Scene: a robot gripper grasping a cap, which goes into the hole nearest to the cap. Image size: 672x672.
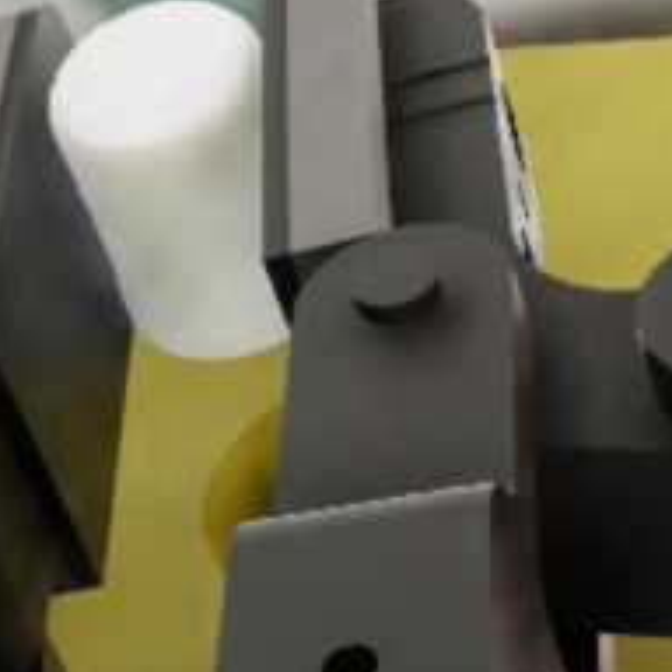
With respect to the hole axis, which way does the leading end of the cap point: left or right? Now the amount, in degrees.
0°

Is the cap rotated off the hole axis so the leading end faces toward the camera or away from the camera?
Away

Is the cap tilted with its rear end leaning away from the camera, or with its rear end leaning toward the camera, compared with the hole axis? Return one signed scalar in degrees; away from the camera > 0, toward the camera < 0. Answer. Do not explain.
-3

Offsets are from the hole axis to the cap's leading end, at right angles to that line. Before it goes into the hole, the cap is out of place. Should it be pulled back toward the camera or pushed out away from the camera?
Pulled back

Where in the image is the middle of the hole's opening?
(338, 486)

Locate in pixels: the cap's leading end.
(240, 268)

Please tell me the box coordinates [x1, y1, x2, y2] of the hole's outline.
[202, 377, 478, 604]

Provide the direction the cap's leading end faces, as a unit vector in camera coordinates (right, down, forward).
[0.28, 0.68, 0.67]

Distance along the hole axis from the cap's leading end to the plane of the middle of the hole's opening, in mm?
20.2 mm

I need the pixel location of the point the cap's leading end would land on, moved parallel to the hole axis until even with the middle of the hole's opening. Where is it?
(326, 453)

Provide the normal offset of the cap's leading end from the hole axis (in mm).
3.6 mm
